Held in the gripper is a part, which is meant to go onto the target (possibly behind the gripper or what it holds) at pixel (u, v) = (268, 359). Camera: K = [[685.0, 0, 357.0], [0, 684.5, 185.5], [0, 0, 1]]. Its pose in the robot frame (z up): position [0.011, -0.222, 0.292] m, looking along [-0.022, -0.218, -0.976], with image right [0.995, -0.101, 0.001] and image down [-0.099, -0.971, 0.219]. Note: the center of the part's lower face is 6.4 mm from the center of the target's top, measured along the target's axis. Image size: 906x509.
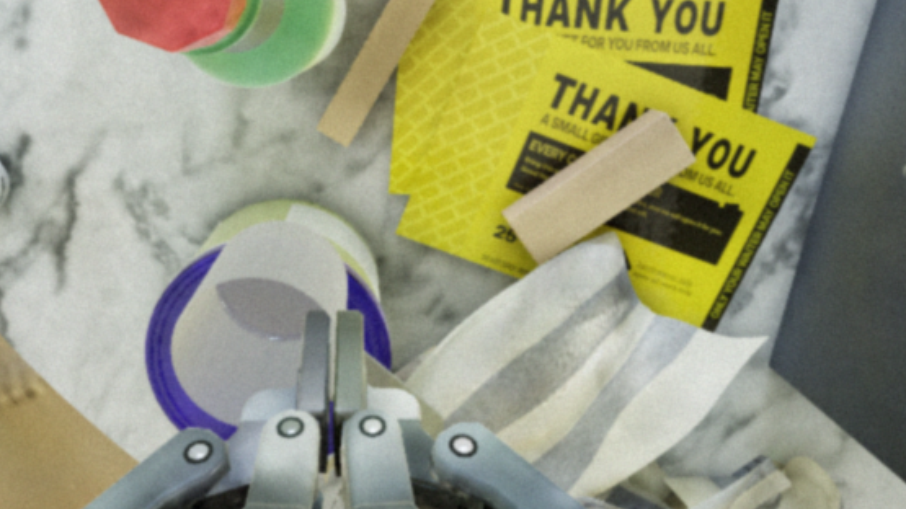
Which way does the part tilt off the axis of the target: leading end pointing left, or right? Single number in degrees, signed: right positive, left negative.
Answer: 1
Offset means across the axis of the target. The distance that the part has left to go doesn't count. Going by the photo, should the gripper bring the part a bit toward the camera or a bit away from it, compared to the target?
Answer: A bit away from the camera, 32.3 mm.
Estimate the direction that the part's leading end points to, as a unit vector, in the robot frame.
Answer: [0.04, 0.07, -1.00]
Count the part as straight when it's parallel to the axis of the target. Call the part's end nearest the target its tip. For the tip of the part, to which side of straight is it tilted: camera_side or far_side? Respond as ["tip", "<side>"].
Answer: ["tip", "camera_side"]
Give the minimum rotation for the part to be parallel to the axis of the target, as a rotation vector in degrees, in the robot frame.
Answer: [-4, 2, 0]
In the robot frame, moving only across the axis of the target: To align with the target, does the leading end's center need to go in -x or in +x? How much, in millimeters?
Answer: -x, 9.4 mm
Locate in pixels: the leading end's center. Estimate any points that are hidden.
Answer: (281, 280)
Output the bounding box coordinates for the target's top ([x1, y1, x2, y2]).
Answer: [144, 242, 391, 468]
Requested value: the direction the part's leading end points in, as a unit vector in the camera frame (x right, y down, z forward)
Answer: [0.03, -0.29, 0.96]
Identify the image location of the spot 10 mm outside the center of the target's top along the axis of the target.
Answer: (264, 373)
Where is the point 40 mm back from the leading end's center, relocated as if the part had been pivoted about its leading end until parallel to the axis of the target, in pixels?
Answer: (266, 331)
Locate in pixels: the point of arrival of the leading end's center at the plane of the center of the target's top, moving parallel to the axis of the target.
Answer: (283, 273)
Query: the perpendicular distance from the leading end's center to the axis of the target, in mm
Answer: 32.4 mm
